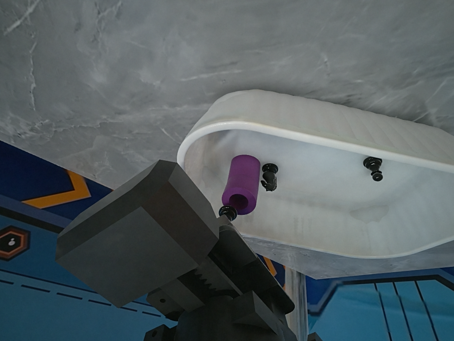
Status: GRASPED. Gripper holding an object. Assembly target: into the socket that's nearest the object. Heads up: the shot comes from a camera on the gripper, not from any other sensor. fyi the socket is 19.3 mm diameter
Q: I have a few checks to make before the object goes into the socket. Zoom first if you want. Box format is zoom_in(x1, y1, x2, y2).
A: zoom_in(170, 170, 270, 270)
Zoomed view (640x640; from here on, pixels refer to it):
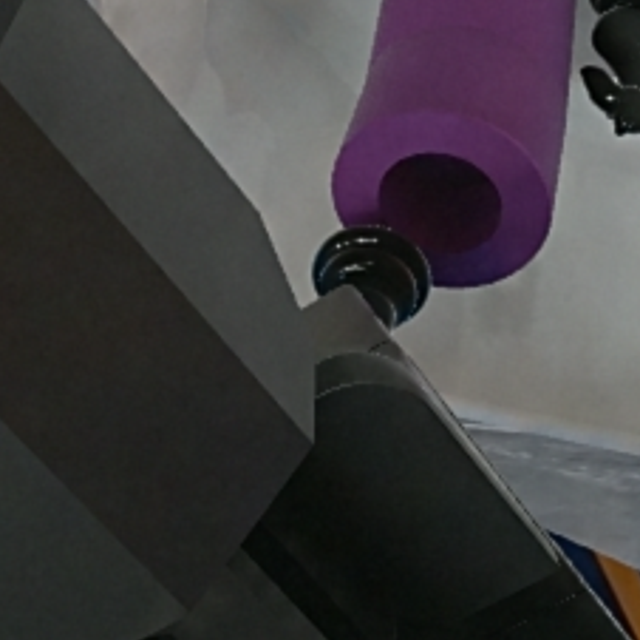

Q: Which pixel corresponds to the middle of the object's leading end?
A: (372, 270)

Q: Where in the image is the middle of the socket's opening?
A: (439, 203)

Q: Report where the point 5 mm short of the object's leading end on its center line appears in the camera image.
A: (367, 291)

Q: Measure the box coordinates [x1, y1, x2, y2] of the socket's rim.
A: [377, 152, 502, 253]

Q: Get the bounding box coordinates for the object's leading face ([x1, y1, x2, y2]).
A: [314, 221, 432, 316]

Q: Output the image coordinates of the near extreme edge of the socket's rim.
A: (453, 155)

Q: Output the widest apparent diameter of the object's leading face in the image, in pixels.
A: 119 px

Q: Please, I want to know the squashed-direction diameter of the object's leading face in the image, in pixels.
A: 93 px

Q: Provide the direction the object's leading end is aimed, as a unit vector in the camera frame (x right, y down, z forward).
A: [0.16, -0.46, 0.87]

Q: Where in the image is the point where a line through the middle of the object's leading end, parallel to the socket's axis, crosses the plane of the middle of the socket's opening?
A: (379, 248)

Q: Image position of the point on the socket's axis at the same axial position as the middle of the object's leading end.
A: (433, 225)

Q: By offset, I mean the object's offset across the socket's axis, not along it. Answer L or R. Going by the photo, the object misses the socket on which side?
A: L

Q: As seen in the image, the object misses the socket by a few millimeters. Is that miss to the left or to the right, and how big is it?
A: To the left, 7.0 mm

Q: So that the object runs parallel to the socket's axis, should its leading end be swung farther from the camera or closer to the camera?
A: Closer

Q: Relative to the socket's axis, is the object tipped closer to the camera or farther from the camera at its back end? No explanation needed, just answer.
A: Closer

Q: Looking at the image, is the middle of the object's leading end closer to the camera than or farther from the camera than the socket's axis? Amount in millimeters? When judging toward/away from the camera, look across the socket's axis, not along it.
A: Farther, 12.1 mm

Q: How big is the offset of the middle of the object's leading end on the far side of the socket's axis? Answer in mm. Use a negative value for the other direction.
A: 12.1
